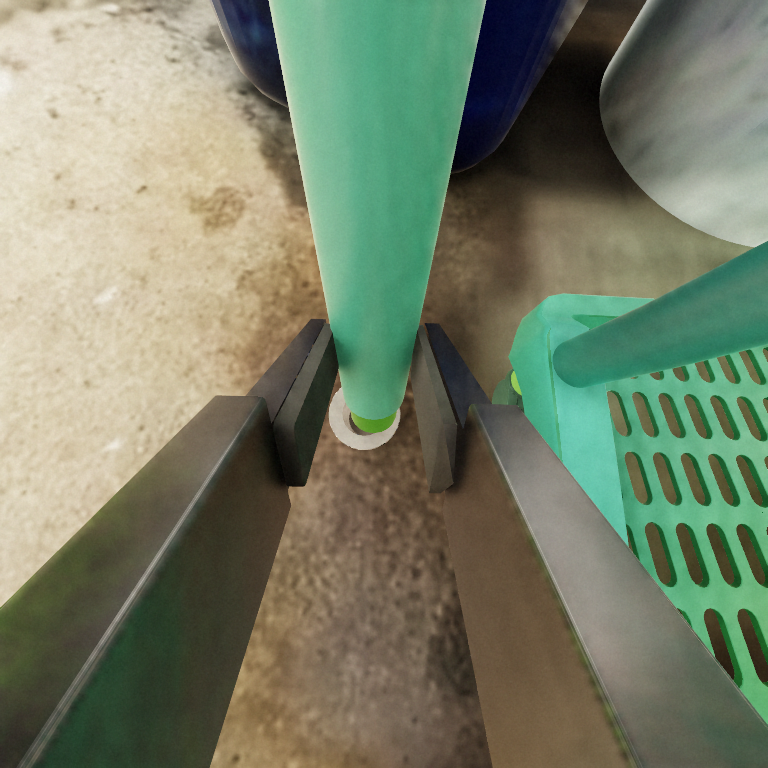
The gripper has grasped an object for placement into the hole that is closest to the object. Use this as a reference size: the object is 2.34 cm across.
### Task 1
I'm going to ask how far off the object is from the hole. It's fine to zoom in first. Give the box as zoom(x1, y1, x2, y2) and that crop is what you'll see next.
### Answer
zoom(240, 220, 530, 510)
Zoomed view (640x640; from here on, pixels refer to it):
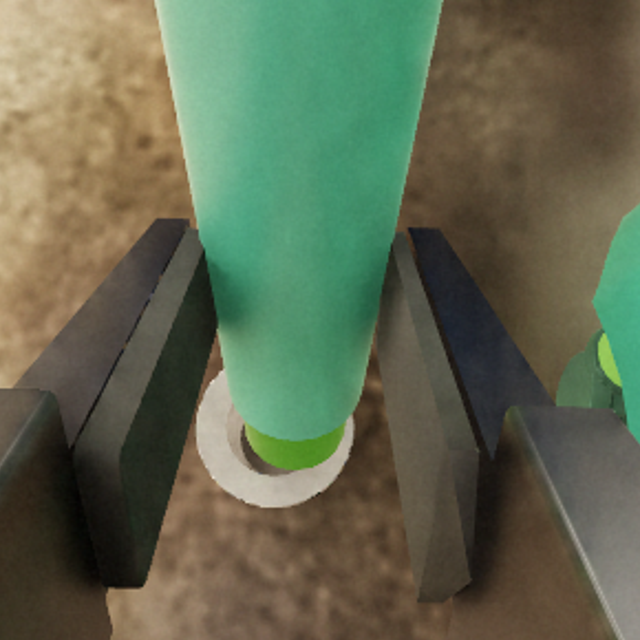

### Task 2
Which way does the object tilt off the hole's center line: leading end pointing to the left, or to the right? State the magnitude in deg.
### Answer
0°

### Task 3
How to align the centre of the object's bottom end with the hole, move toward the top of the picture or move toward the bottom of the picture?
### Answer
Up

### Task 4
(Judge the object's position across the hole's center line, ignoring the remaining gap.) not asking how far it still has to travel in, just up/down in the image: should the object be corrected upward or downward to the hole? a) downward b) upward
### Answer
b

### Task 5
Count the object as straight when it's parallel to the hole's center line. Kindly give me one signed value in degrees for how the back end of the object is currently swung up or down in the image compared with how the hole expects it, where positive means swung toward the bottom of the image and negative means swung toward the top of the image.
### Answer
-20°

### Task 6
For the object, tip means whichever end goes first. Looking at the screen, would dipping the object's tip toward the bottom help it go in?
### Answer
No

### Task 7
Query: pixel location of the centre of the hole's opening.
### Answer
(275, 426)

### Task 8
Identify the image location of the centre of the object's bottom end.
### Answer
(295, 424)

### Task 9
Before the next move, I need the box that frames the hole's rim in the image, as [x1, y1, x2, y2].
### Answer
[225, 377, 324, 476]

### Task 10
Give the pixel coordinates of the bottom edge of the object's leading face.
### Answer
(294, 472)

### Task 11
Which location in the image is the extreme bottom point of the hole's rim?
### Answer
(274, 476)

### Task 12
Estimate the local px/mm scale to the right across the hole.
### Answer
4.1

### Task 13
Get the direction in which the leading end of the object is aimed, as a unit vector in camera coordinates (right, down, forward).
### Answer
[-0.04, 0.52, 0.85]

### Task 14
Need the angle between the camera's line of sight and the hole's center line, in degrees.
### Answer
6°

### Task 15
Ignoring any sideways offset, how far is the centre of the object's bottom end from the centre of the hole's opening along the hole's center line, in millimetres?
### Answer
Can't tell exactly when looking along the axis: about 20 to 36 mm. A look from the side would settle it.

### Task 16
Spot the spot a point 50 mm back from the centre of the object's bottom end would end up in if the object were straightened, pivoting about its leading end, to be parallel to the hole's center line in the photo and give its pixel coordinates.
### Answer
(294, 384)

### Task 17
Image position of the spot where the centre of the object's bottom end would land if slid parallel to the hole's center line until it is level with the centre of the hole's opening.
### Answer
(295, 435)
